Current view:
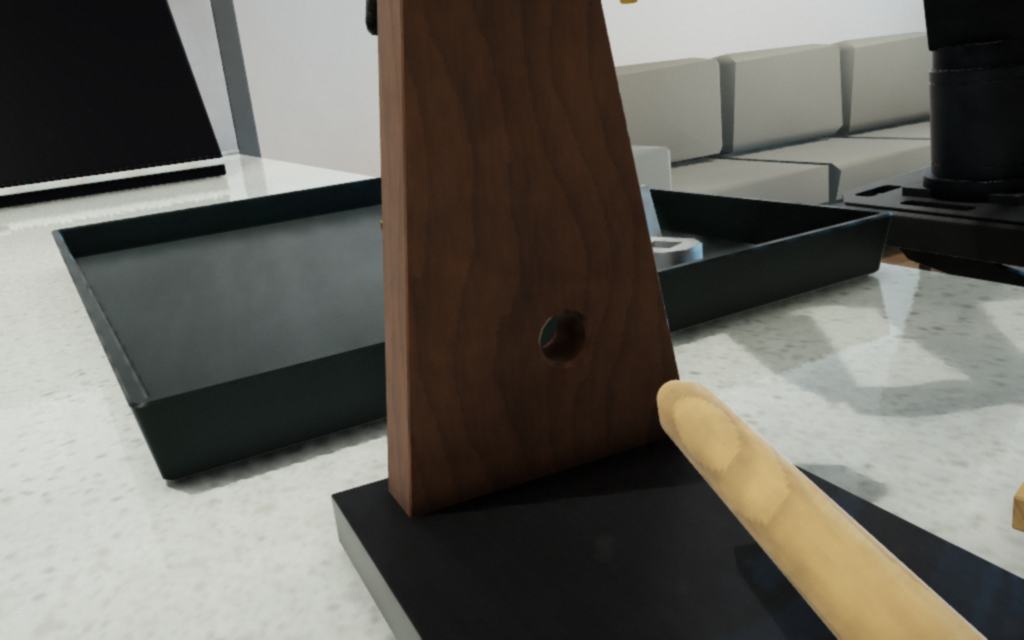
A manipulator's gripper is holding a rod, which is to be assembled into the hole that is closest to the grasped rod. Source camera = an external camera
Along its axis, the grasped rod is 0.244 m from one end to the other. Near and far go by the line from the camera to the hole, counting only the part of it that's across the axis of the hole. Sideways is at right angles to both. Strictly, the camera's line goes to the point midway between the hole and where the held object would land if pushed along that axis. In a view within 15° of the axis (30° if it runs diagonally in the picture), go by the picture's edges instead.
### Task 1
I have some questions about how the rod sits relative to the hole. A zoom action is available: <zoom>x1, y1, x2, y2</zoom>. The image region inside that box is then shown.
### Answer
<zoom>430, 120, 910, 600</zoom>
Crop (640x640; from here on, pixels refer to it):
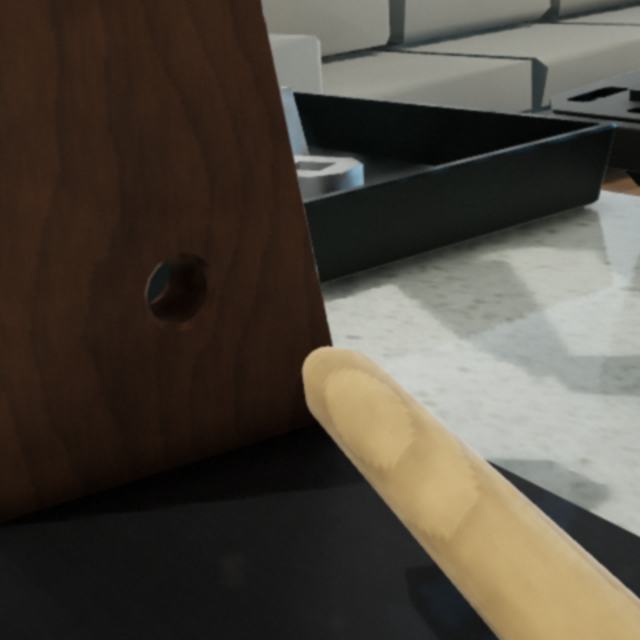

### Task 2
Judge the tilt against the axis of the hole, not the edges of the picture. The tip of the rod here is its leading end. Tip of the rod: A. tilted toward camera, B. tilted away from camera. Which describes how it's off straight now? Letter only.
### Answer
B
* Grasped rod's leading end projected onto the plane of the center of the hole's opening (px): [175, 295]

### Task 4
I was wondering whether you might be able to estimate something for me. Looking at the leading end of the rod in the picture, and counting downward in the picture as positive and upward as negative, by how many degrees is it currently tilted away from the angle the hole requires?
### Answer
-9°

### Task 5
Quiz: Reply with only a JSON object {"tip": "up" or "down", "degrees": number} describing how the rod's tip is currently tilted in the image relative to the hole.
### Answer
{"tip": "up", "degrees": 9}

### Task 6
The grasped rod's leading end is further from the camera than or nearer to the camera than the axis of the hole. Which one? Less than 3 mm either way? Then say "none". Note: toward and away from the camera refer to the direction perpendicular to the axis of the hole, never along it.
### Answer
none
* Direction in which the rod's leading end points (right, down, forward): [-0.13, -0.24, 0.96]
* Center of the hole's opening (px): [180, 292]
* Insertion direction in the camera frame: [-0.43, -0.21, 0.88]
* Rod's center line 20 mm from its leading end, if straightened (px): [461, 436]
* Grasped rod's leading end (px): [325, 369]
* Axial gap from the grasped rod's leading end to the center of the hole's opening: 32.5 mm
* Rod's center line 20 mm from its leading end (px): [398, 445]
